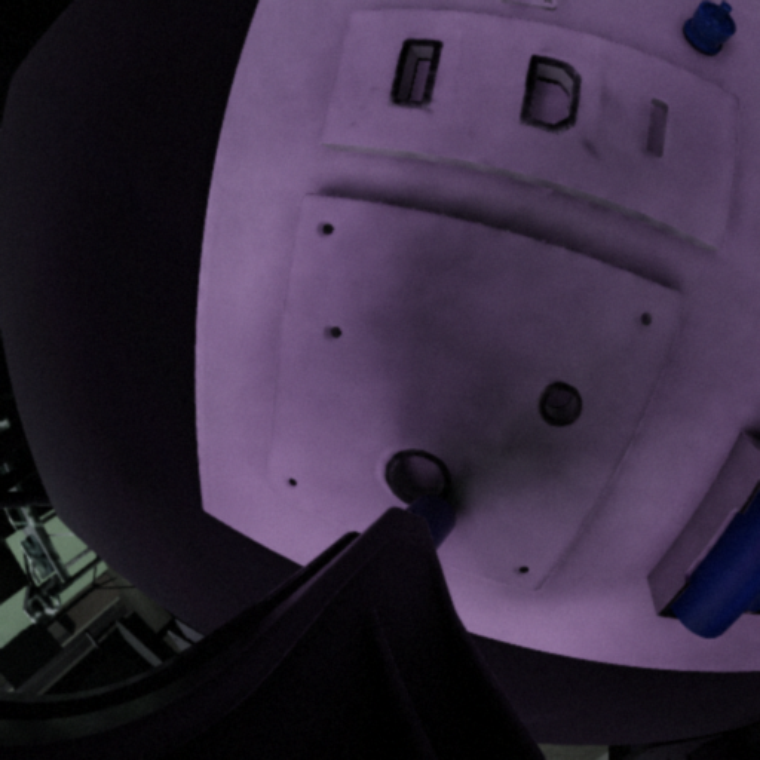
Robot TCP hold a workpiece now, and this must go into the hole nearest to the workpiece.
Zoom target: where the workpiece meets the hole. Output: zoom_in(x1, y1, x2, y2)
zoom_in(360, 440, 510, 590)
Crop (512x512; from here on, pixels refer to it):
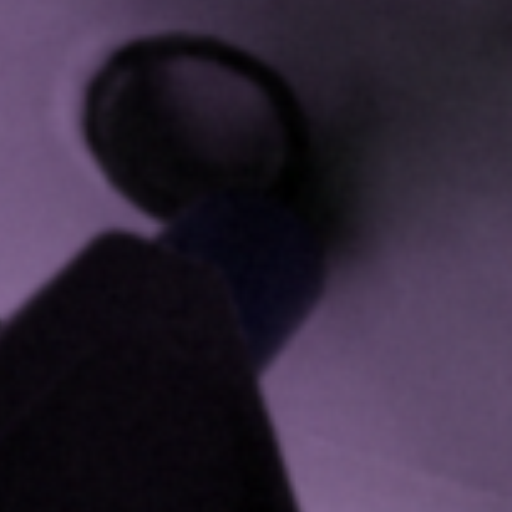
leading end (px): x=250, y=261
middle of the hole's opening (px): x=196, y=137
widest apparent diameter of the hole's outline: 181 px
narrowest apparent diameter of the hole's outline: 147 px
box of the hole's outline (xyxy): [109, 57, 285, 210]
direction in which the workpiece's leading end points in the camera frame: [0.50, -0.09, 0.86]
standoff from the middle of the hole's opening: 3 mm
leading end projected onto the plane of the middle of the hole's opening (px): x=256, y=244
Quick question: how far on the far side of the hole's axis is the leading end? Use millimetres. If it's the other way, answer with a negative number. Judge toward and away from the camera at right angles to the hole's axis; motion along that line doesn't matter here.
9
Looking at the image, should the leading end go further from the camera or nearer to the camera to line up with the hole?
nearer
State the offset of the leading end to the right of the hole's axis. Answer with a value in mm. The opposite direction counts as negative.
9
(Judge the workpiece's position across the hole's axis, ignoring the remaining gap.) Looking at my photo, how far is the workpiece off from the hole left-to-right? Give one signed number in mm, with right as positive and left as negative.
+9 mm
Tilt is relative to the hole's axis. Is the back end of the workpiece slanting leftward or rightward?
It slants leftward.
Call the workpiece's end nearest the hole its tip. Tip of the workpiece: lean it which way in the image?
Left
